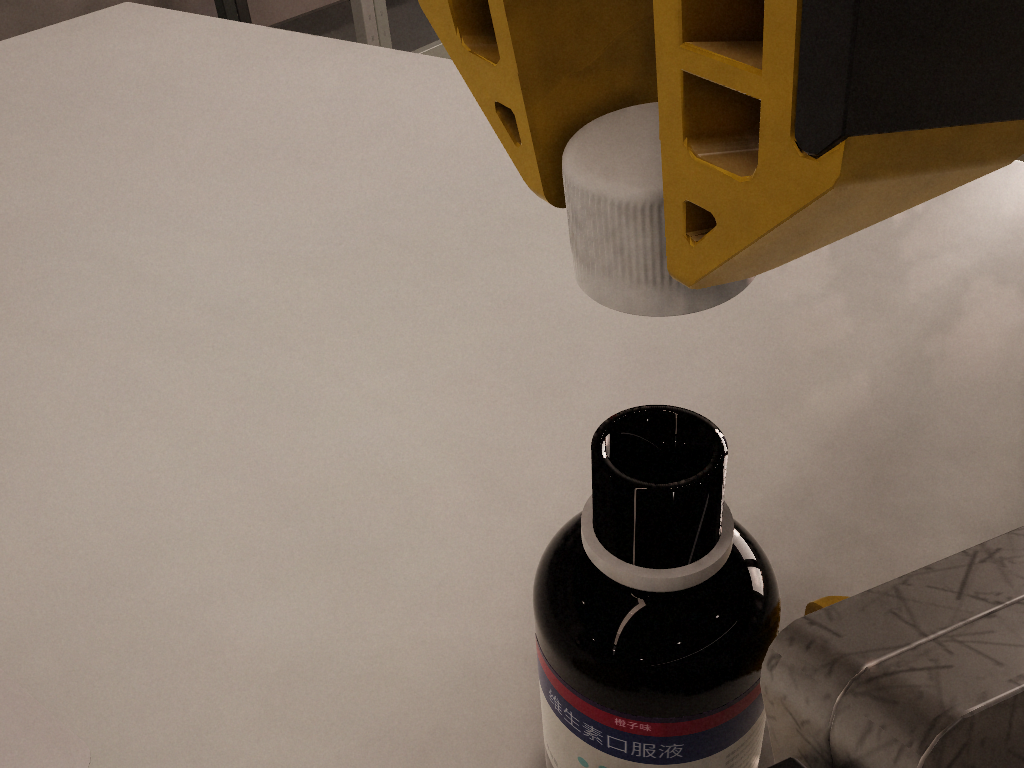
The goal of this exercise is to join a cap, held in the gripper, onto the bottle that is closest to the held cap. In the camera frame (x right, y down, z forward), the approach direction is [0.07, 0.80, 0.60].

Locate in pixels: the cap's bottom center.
[665, 261]
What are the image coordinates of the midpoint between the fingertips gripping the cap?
[640, 239]
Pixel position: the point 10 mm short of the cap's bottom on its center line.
[662, 202]
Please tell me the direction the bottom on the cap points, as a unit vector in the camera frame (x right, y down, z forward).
[0.14, 0.76, 0.64]
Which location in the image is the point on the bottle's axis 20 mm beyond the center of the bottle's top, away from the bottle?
[661, 350]
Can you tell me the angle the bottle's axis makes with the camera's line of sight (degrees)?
50
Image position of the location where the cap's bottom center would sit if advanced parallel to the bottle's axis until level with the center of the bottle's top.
[659, 447]
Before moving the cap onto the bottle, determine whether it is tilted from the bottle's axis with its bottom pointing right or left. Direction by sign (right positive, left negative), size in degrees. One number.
4
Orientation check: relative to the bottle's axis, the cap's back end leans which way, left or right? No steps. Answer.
left
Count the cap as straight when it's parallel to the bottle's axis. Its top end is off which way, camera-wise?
Toward the camera.
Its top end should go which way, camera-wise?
Away from the camera.
